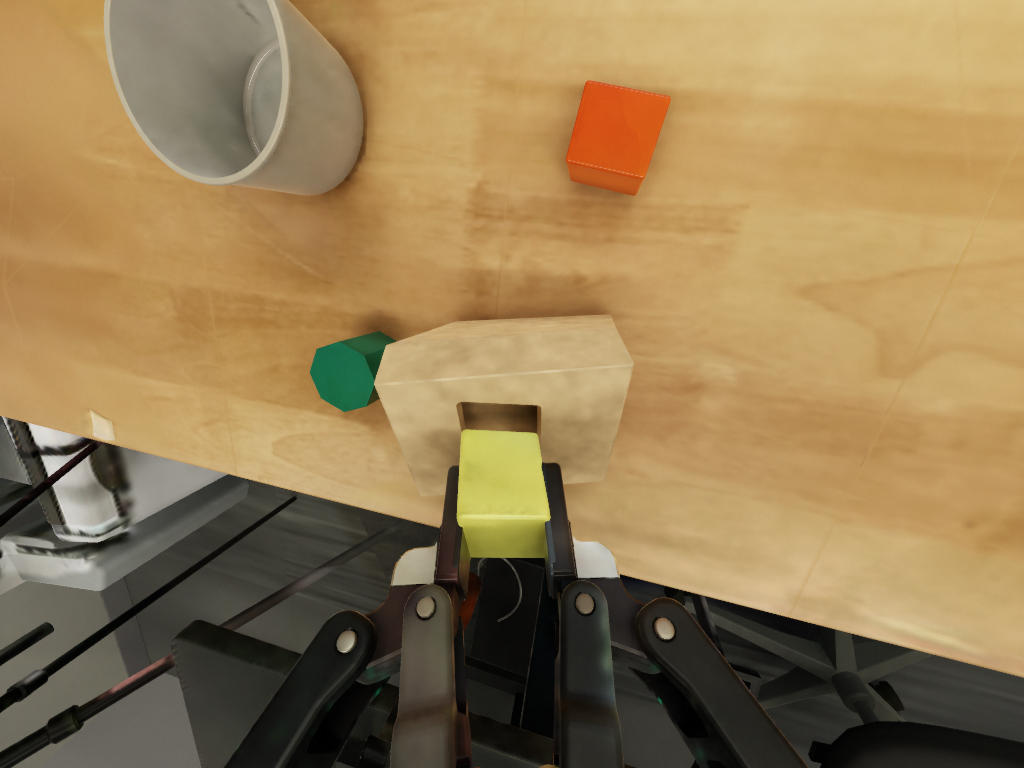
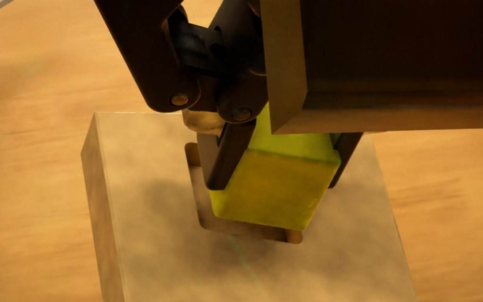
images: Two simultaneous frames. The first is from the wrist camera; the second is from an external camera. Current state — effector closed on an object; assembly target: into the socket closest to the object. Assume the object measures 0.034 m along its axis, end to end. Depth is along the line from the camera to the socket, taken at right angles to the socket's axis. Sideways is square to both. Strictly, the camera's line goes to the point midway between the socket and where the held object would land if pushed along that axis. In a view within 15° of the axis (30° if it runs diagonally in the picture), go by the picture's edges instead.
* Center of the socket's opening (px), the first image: (501, 431)
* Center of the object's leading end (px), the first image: (502, 454)
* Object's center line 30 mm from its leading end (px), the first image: (505, 528)
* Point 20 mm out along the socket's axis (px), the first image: (504, 474)
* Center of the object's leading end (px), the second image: (251, 185)
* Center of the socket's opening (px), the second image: (243, 192)
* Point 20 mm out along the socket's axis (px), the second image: (261, 154)
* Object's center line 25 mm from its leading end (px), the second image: (274, 135)
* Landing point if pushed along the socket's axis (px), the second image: (243, 201)
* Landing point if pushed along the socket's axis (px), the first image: (501, 436)
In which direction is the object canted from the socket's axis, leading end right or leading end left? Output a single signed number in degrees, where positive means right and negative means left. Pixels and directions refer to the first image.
+1
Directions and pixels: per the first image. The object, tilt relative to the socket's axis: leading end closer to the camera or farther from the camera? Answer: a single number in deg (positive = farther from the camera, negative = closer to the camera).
+1
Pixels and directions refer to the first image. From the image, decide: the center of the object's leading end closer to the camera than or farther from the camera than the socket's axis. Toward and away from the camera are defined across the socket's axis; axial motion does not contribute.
Farther
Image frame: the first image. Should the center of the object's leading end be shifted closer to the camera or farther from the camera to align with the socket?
Closer
